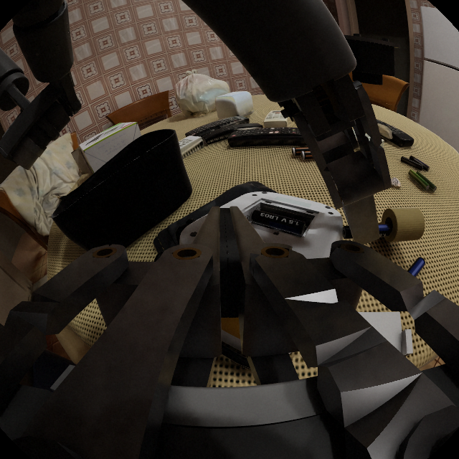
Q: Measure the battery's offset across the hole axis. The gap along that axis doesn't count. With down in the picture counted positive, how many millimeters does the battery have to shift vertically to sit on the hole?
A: -4.3 mm
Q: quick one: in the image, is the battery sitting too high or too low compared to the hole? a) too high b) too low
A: b
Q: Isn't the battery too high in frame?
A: No
